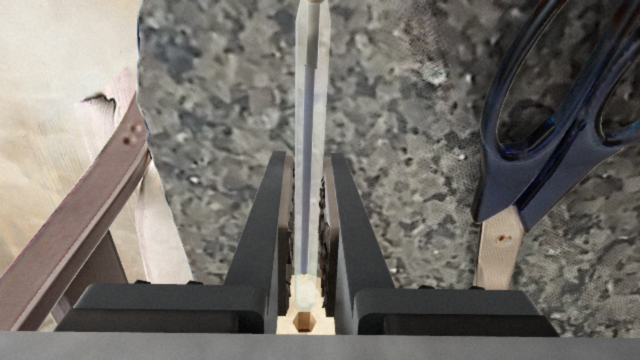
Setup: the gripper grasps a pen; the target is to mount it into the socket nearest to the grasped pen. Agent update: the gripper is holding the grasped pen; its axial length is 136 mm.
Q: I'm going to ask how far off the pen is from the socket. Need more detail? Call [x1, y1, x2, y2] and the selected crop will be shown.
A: [240, 260, 340, 360]
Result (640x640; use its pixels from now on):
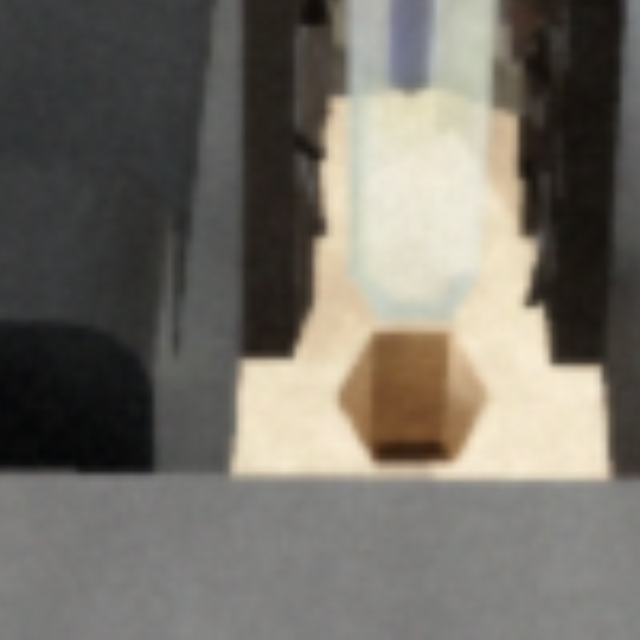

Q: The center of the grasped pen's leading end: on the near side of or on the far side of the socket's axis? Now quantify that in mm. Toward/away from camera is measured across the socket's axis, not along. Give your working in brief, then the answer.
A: Leading end at (414, 273), socket at (413, 396)
Gap along the axis ≈ 2.2 mm
Pushed straight in, it lands at (413, 288)
Its miss has a component of 108.0 px to the far side
Scale that way ≈ 15.92 px/mm
Offset = 108.0 / 15.92 = 6.8 mm
Answer: 6.8 mm to the far side

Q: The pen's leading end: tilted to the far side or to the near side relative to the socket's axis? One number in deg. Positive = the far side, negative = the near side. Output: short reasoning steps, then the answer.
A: If it were straight, the pen would be seen about 24° from end-on
It's seen about 33° from end-on
Its tail end leans 33 - 24 = 9° to the far side, so its leading end points to the near side
Answer: -9

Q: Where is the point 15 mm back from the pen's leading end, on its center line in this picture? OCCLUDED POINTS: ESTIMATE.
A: (418, 127)

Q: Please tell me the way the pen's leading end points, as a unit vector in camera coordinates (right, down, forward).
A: [-0.04, 0.73, 0.68]

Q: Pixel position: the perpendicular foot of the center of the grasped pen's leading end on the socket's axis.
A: (414, 382)
